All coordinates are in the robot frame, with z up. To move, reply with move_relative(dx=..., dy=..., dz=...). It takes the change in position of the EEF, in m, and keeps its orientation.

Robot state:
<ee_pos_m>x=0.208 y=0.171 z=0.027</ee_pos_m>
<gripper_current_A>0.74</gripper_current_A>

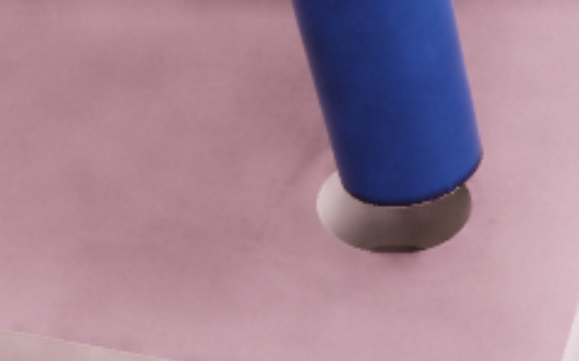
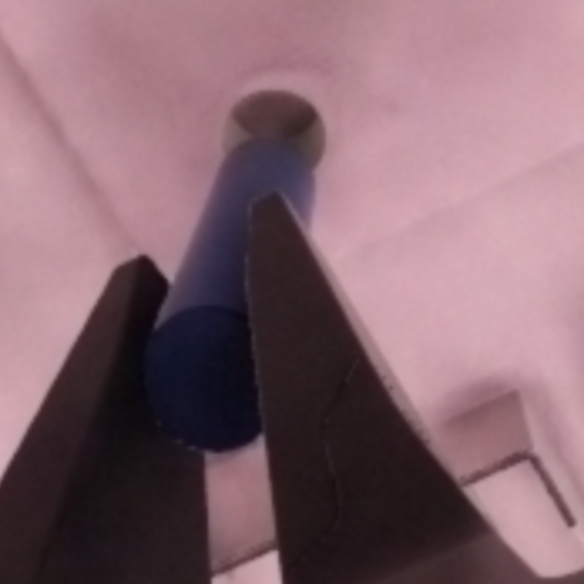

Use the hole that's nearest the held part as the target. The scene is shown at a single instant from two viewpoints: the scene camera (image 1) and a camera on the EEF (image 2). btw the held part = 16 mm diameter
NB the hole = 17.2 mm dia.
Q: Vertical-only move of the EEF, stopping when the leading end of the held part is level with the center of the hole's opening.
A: move_relative(dx=0.000, dy=0.000, dz=-0.008)
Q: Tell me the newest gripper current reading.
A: 0.74 A
